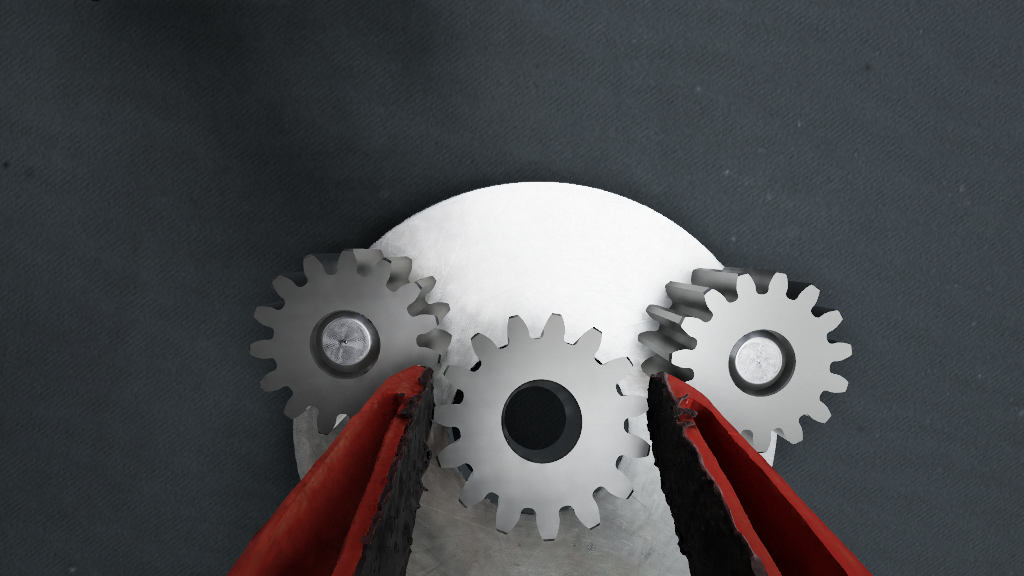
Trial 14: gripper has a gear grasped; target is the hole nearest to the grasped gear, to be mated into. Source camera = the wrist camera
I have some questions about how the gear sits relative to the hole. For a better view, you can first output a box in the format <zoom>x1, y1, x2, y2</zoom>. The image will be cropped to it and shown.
<zoom>360, 206, 730, 576</zoom>
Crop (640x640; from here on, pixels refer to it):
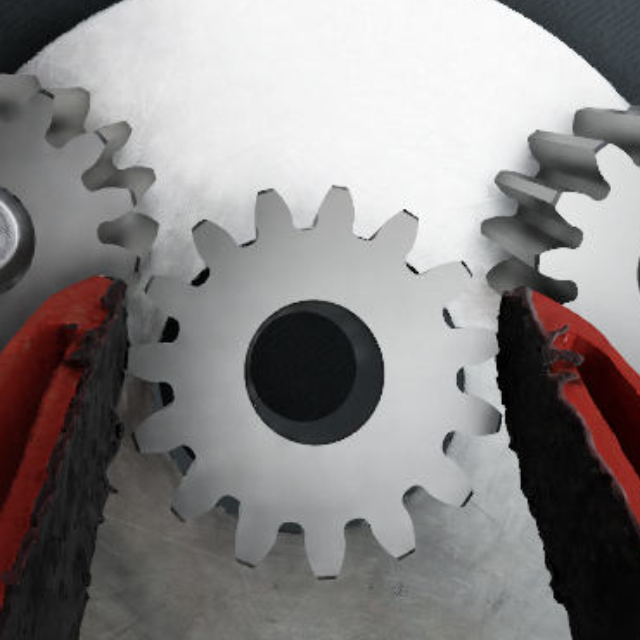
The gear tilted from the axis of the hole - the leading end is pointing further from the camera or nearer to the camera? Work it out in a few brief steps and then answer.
If it were straight, the gear would be seen about 20° from end-on
It's seen about 3° from end-on
Its tail end leans 20 - 3 = 17° nearer to the camera, so its leading end points further from the camera
Final answer: Further
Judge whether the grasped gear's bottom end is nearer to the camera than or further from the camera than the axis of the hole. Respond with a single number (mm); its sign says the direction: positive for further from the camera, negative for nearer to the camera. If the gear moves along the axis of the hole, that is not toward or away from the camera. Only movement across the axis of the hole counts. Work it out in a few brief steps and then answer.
Leading end at (302, 365), hole at (308, 383)
Gap along the axis ≈ 17.7 mm
Pushed straight in, it lands at (294, 328)
Its miss has a component of 57.4 px nearer to the camera
Scale that way ≈ 6.0 px/mm
Offset = 57.4 / 6.0 = 9.6 mm
Final answer: -9.6
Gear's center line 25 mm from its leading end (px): (314, 371)
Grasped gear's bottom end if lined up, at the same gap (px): (319, 429)
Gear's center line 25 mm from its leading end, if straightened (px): (319, 443)
